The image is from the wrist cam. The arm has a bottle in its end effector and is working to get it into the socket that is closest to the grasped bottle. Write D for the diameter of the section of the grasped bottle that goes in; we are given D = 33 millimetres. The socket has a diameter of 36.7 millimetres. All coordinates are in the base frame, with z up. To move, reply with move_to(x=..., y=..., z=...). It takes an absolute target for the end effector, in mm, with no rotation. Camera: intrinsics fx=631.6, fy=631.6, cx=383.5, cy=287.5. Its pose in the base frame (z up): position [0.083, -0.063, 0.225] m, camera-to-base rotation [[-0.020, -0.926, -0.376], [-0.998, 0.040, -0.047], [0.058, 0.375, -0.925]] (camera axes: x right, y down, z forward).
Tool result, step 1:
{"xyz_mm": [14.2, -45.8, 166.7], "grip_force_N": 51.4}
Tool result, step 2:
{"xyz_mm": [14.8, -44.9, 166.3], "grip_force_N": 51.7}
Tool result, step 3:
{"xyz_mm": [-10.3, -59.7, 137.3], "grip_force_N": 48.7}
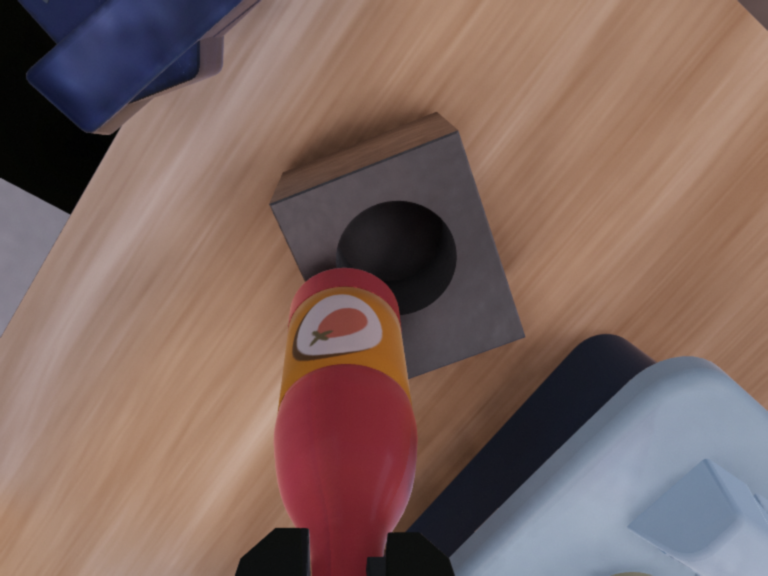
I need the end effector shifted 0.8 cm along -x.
move_to(x=-18.3, y=-59.7, z=137.3)

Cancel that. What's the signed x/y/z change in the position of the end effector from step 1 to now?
[-24.5, -13.9, -29.4]
